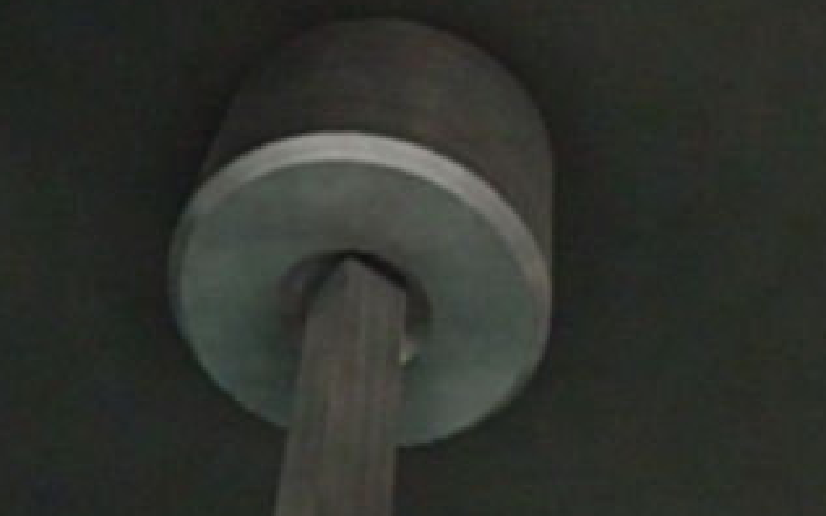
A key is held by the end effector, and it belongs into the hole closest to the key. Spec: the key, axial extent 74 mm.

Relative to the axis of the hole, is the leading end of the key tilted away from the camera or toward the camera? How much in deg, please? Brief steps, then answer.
If it were straight, the key would be seen about 38° from end-on
It's seen about 36° from end-on
Its tail end leans 38 - 36 = 2° toward the camera, so its leading end points away from the camera
=> Away, 2°
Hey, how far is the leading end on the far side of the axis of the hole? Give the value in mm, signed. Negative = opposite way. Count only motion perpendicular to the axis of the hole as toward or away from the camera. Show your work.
Leading end at [358, 295], hole at [353, 311]
Gap along the axis ≈ 2.4 mm
Pushed straight in, it lands at [361, 281]
Its miss has a component of 30.5 px toward the camera
Scale that way ≈ 7.15 px/mm
Offset = 30.5 / 7.15 = 4.3 mm
=> -4.3
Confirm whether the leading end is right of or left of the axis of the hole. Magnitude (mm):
Right, 0.2 mm
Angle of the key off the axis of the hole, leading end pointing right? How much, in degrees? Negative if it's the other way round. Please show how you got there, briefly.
Leading end at [358, 295]
30 mm back along its center line: [334, 497]
If it were straight, that would be at [312, 503]
The difference has a component of 20.0 px right
At about 11.22 px/mm, that's 20.0 / 11.22 = 1.8 mm
Its tail end leans asin(1.8 / 30) = 3° that way, so its leading end points left
=> -3
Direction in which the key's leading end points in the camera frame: [0.08, -0.40, 0.91]
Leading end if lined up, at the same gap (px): [350, 324]
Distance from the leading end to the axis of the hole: 4.3 mm
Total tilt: 4°
